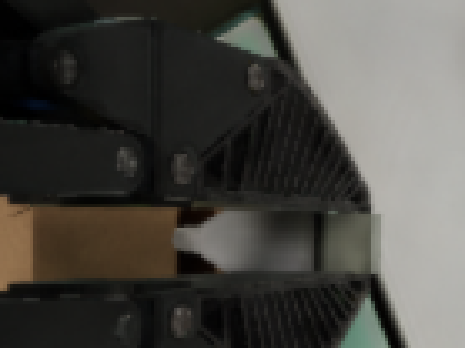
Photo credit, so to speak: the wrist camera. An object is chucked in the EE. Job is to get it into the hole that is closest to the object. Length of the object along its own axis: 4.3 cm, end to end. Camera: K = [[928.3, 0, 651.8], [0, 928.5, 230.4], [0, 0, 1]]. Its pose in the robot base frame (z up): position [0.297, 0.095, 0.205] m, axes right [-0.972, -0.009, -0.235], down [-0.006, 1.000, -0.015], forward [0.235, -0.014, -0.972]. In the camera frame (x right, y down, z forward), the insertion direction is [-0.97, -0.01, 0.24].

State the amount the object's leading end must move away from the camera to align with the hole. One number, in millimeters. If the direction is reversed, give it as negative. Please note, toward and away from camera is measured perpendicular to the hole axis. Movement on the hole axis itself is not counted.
9.4

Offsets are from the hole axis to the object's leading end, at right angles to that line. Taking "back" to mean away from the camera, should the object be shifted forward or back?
back

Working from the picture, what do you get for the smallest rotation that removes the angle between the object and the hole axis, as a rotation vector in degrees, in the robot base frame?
[0, 6, 1]

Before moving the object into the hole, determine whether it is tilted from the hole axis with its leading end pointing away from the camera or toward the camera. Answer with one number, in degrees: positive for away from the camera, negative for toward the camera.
-6

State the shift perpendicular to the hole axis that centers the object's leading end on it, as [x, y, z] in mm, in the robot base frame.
[0.0, 1.8, -9.4]

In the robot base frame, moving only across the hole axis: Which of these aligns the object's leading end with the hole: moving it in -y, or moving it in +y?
+y

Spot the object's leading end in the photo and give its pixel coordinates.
(179, 239)

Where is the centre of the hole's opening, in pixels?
(197, 247)

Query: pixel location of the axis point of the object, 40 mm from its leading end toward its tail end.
(362, 243)

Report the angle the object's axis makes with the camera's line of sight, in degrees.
55°

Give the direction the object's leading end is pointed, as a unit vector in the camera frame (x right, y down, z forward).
[-0.99, -0.02, 0.14]

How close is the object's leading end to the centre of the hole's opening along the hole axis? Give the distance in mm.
3.6 mm

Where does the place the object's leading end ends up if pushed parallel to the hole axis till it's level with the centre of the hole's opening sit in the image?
(165, 238)

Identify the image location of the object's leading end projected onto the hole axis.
(211, 247)
